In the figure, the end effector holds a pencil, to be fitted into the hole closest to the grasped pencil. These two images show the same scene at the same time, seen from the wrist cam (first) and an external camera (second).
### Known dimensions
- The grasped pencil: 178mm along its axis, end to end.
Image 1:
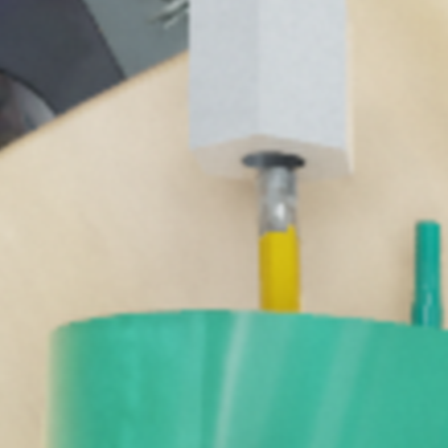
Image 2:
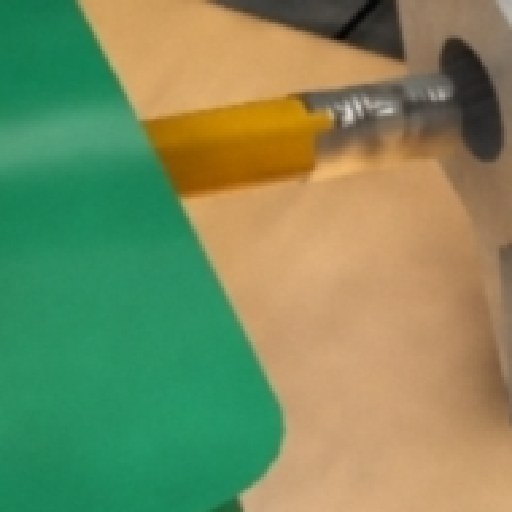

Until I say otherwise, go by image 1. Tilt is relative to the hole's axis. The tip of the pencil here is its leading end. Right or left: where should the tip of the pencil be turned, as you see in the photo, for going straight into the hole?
right
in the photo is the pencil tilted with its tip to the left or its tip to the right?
left
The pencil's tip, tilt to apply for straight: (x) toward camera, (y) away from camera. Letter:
x
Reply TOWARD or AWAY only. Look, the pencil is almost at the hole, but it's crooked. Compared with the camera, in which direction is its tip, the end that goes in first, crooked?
AWAY
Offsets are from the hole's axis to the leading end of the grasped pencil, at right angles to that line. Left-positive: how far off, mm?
-1 mm
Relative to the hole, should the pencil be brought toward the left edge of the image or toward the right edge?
It should be brought toward the left edge.
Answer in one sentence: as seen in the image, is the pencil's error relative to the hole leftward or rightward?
Its error is rightward.
